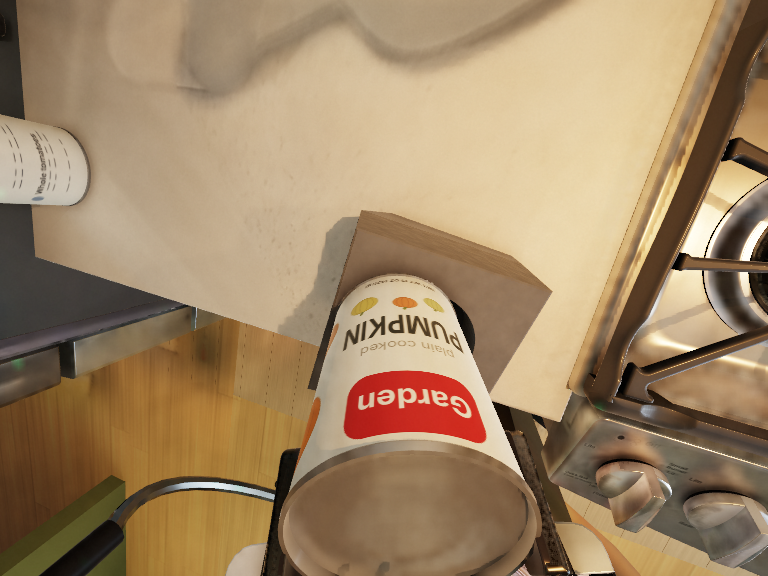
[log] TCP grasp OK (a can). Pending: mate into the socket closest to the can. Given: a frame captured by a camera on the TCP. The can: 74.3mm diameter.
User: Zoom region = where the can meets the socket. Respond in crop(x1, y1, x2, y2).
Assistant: crop(120, 136, 560, 576)
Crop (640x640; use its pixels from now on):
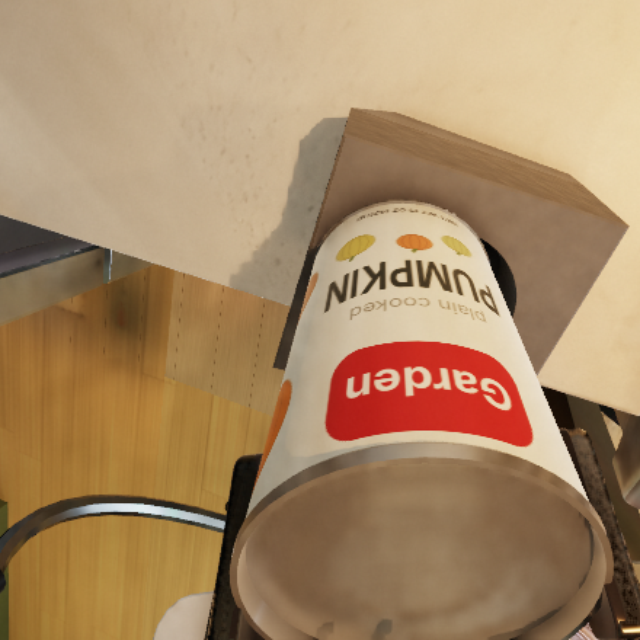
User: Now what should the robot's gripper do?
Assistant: Move the can 11.2 mm to the right and 15.3 mm away from the viewer. Then push it straight in.
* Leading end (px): [400, 281]
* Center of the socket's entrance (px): [429, 304]
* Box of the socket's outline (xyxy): [343, 226, 515, 371]
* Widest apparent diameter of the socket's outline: 174 px
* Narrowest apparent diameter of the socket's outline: 143 px
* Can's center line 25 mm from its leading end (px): [402, 317]
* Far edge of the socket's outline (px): [436, 370]
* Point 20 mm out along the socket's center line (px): [434, 334]
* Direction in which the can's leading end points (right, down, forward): [0.00, -0.42, 0.91]
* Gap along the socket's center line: 2.9 mm
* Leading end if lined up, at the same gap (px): [430, 308]
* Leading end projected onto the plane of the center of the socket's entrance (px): [400, 277]
